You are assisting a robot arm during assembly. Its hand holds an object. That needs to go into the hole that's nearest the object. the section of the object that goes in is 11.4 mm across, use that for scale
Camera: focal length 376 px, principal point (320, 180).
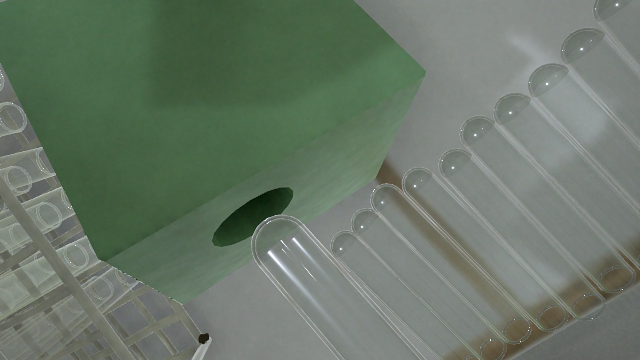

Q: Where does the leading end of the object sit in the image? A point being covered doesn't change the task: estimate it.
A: (261, 222)
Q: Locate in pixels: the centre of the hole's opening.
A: (254, 217)
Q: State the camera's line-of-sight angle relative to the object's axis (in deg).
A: 79
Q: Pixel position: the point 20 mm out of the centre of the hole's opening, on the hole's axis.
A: (317, 309)
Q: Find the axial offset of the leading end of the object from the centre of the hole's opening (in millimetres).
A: 0.8
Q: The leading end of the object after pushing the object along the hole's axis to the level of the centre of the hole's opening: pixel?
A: (259, 219)
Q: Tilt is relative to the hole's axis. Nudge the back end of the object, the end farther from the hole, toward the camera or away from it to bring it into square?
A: Toward the camera
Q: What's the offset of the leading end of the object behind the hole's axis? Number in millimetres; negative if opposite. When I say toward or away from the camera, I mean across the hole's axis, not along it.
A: 2.5
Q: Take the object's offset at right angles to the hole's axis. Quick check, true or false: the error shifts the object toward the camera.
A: False
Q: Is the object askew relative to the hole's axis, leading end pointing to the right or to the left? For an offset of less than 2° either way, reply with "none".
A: Left
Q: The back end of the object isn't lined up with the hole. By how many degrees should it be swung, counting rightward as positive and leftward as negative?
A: -7°
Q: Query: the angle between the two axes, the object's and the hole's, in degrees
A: 9
